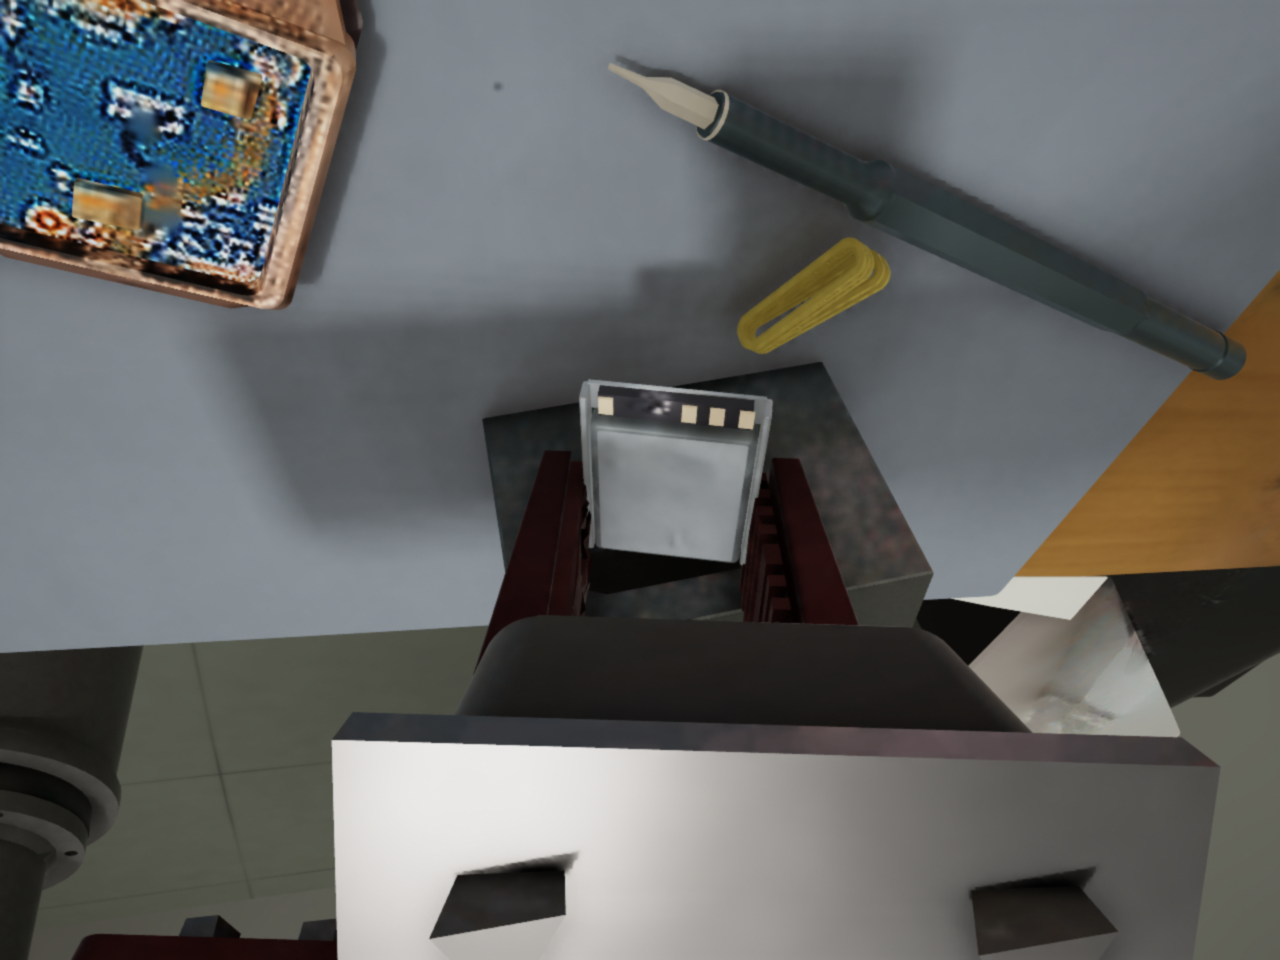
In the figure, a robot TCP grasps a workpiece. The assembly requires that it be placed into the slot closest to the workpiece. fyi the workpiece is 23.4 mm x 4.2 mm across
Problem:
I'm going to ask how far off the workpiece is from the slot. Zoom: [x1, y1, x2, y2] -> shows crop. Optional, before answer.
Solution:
[480, 330, 830, 680]
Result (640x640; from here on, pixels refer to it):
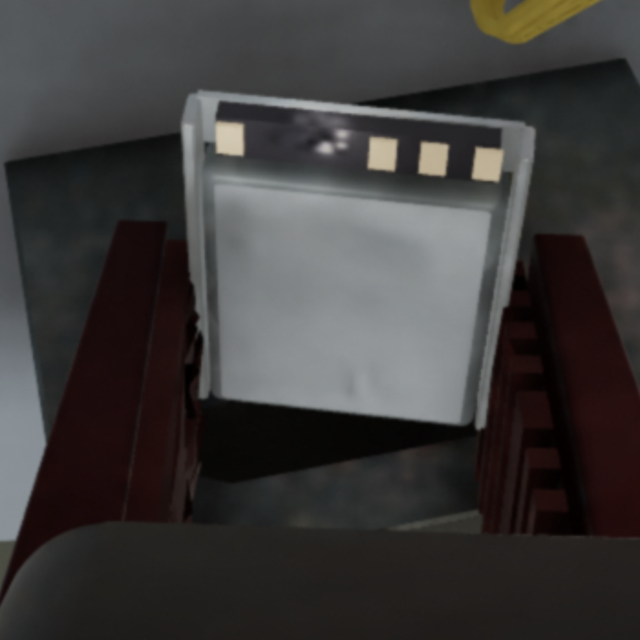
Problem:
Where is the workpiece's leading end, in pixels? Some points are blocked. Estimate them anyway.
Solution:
(342, 403)
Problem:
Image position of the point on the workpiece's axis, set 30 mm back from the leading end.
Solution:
(357, 135)
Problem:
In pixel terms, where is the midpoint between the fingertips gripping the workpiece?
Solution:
(344, 351)
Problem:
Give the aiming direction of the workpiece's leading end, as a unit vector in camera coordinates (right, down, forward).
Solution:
[-0.01, 0.65, 0.76]
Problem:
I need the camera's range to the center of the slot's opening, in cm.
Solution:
14.1 cm
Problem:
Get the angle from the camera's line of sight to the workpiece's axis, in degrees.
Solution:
36.5 degrees
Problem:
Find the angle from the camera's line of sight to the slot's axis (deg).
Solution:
35.7 degrees
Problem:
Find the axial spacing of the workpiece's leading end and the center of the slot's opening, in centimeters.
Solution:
0.8 cm
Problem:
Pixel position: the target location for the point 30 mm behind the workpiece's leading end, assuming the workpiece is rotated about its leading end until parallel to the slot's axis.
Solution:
(343, 136)
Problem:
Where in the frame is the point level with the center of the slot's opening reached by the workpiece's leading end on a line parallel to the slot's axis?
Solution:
(341, 456)
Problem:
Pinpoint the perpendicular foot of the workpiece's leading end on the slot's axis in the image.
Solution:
(345, 366)
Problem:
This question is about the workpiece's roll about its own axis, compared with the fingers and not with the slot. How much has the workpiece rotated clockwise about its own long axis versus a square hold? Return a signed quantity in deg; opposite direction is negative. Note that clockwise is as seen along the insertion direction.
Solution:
6.2
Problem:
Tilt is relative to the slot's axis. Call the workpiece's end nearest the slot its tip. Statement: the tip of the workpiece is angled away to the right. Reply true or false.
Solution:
false
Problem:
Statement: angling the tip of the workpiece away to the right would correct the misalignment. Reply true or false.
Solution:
true
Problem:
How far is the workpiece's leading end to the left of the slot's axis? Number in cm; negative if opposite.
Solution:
0.0
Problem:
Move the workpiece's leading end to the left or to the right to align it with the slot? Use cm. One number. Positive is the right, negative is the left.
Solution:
0.0
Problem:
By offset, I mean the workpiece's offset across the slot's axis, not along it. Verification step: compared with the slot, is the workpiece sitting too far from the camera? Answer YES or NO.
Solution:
NO
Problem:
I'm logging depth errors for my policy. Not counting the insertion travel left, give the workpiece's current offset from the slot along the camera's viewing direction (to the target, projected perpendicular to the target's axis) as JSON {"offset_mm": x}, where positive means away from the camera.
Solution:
{"offset_mm": -4}
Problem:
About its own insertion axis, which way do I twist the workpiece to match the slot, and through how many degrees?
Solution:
Counterclockwise, through 19.9 degrees.
